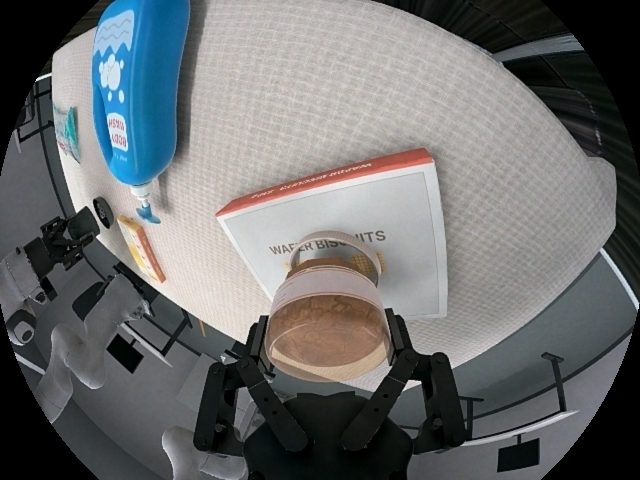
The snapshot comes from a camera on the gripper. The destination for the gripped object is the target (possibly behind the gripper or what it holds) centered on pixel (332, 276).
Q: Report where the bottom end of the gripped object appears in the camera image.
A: (326, 294)

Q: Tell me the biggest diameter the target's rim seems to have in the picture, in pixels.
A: 88 px

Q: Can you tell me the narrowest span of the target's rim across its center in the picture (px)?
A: 60 px

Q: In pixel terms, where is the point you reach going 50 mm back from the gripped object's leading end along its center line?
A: (327, 343)

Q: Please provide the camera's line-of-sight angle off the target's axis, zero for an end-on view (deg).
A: 47 degrees

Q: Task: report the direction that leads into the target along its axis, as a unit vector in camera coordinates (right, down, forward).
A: [0.27, -0.58, 0.77]

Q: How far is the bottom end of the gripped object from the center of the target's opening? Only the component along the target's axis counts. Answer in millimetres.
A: 18.6 mm

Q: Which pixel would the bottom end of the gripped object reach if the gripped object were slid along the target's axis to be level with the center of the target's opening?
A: (331, 279)

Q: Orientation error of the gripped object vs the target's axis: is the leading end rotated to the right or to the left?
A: left

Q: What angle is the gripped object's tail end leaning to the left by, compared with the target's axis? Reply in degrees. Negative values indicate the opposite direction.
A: -13

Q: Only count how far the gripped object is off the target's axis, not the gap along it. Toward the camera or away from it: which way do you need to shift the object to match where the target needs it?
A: Toward

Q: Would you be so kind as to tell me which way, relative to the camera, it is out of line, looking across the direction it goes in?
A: Away from the camera

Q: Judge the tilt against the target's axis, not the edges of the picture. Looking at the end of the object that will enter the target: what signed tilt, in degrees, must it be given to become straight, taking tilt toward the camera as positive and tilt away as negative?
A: 11°

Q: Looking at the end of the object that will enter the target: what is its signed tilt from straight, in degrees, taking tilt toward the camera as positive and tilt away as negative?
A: -11°
